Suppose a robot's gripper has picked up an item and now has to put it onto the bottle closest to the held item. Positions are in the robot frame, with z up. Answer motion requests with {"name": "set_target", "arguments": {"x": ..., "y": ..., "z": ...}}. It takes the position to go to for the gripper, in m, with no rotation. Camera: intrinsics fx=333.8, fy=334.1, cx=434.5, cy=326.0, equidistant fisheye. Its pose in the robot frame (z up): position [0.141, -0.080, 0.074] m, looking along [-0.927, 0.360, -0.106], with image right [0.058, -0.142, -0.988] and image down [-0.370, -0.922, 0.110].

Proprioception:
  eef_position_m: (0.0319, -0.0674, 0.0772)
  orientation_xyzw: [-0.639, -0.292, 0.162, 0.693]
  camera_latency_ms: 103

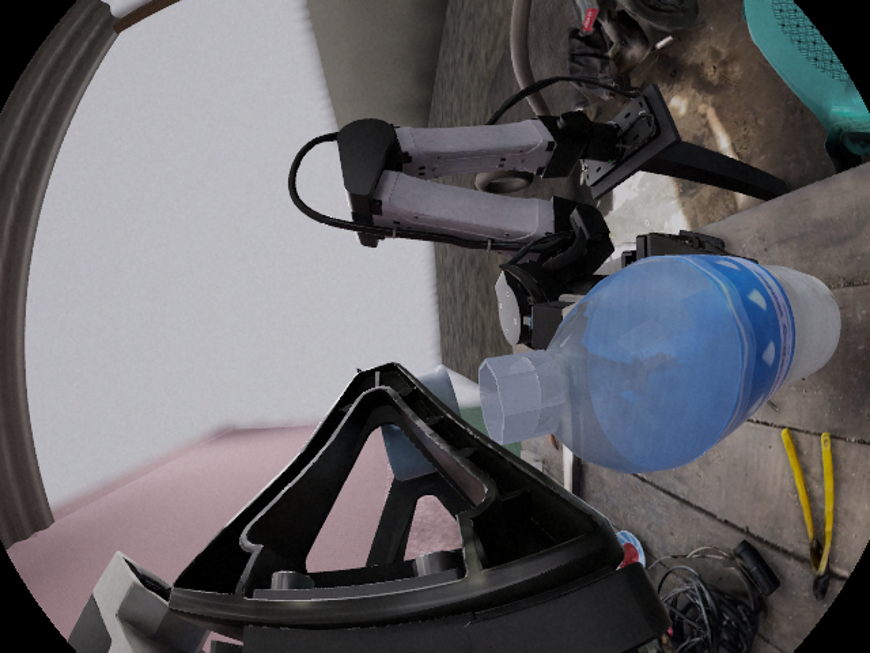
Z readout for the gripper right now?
0.0772
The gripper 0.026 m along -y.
{"name": "set_target", "arguments": {"x": 0.0319, "y": -0.0934, "z": 0.0772}}
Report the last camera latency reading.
103 ms
